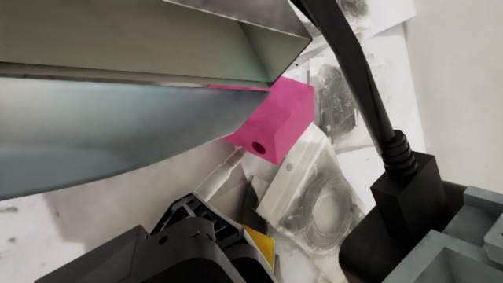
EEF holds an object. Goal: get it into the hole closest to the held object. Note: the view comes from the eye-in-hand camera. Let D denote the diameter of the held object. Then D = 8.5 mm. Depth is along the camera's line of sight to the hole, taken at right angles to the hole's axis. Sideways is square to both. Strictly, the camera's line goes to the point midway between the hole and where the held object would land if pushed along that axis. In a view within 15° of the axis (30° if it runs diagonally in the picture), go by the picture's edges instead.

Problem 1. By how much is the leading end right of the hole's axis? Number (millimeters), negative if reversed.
-6

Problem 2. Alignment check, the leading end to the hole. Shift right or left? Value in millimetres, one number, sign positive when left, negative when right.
-6

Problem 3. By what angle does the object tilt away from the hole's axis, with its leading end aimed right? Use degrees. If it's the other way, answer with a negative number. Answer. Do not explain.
1

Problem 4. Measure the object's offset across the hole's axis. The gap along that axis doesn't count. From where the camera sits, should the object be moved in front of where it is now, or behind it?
in front

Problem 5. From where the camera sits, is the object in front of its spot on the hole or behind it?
behind

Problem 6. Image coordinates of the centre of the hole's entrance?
[258, 148]

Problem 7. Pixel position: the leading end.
[243, 149]

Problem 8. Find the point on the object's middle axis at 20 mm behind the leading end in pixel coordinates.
[221, 173]

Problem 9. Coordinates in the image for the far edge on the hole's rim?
[255, 151]

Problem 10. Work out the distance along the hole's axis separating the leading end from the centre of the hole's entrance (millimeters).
3

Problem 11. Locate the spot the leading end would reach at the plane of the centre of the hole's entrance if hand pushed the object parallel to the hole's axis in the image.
[246, 146]

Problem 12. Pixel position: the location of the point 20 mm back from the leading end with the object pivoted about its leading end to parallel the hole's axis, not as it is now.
[221, 174]

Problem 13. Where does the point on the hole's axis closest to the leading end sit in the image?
[256, 151]
